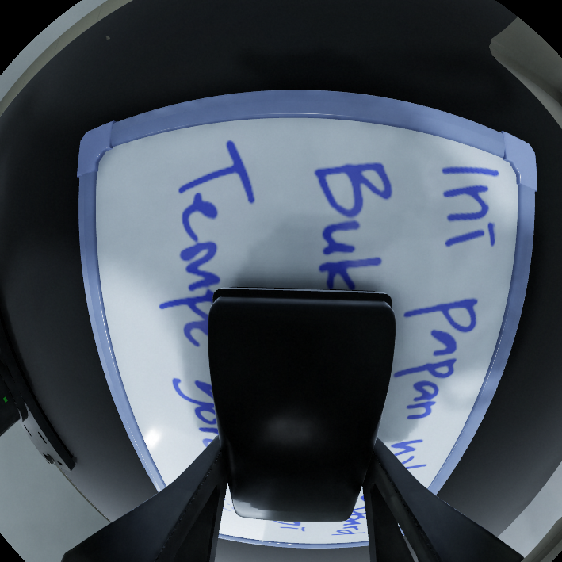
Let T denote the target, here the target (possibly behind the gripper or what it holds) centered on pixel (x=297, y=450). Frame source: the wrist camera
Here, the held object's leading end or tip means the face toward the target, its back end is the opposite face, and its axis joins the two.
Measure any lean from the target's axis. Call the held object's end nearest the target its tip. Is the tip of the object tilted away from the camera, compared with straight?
Yes
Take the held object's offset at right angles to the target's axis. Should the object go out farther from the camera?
Yes
